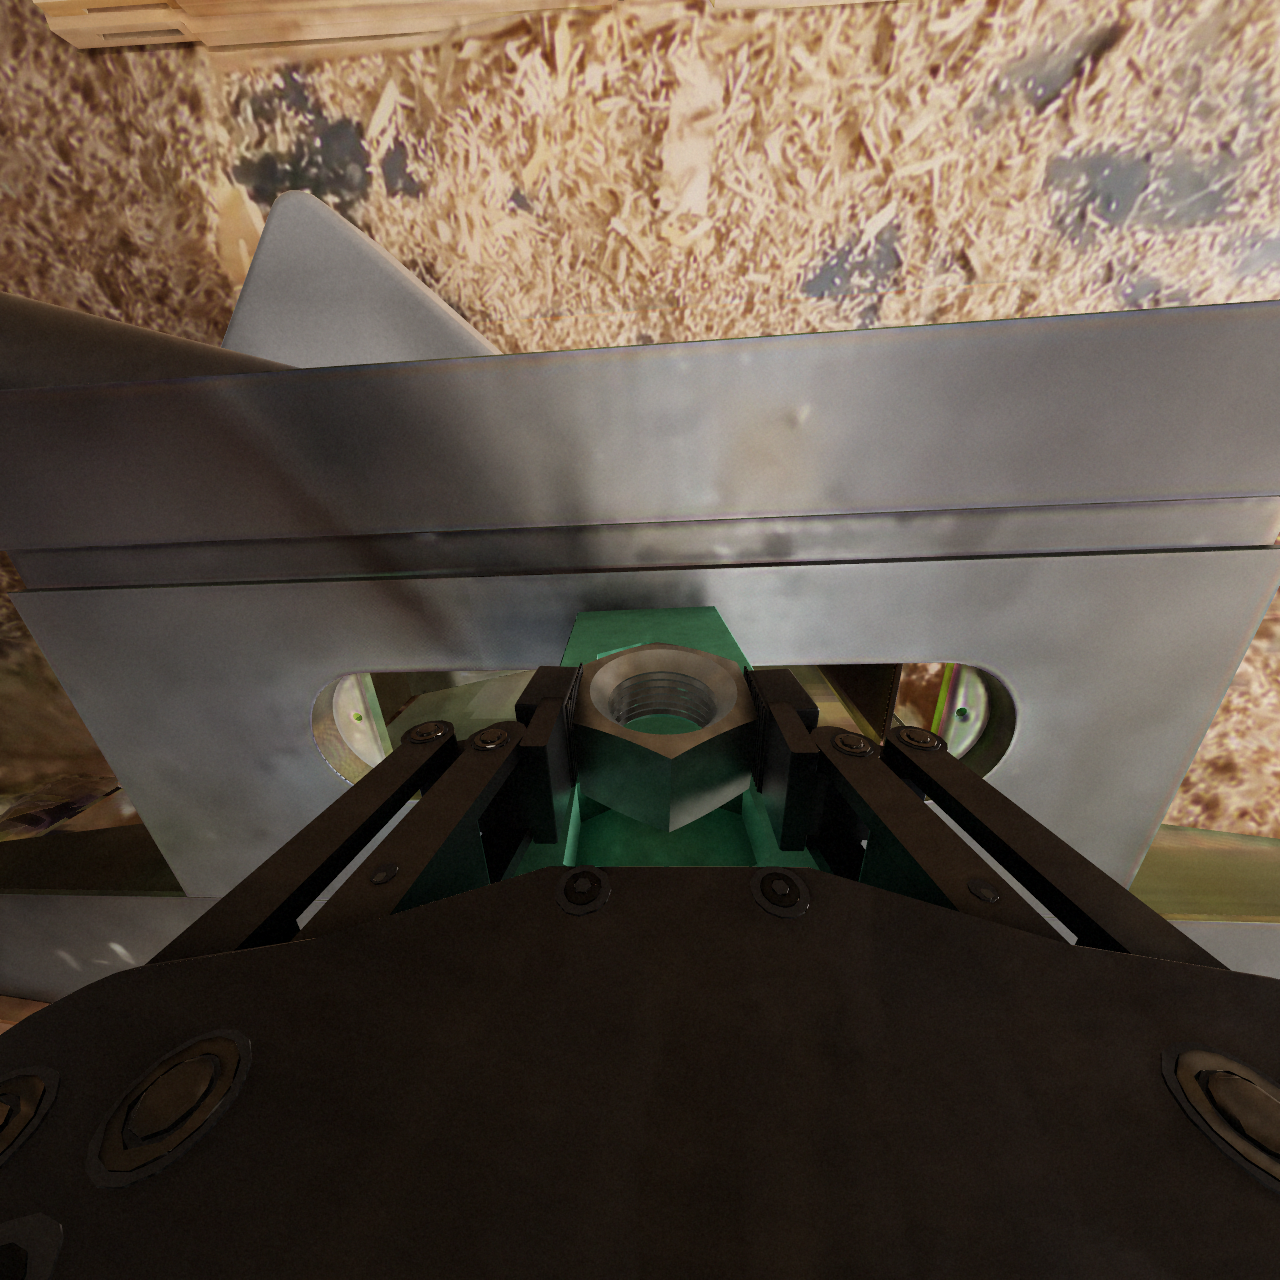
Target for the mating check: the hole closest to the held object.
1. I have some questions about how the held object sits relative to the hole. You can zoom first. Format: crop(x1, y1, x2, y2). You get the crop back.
crop(510, 610, 980, 1080)
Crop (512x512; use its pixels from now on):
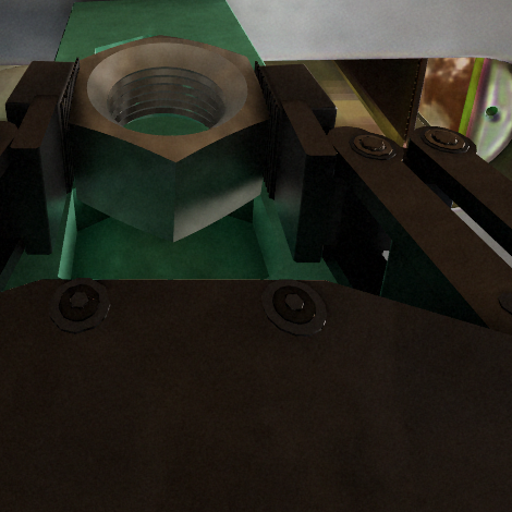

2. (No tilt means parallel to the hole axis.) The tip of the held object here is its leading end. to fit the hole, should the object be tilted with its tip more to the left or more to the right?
right

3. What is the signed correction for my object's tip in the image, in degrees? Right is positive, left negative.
2°

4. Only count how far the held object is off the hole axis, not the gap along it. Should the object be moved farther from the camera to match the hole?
No

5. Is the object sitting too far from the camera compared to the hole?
Yes

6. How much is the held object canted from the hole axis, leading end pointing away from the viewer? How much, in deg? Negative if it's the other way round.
7

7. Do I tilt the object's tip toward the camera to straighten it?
Yes.
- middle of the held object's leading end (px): (165, 162)
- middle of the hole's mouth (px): (167, 223)
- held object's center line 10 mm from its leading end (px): (166, 122)
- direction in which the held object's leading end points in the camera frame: [0.01, 0.88, 0.48]
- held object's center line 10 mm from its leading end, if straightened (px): (164, 118)
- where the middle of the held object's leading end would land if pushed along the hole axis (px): (166, 191)
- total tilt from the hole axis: 7°
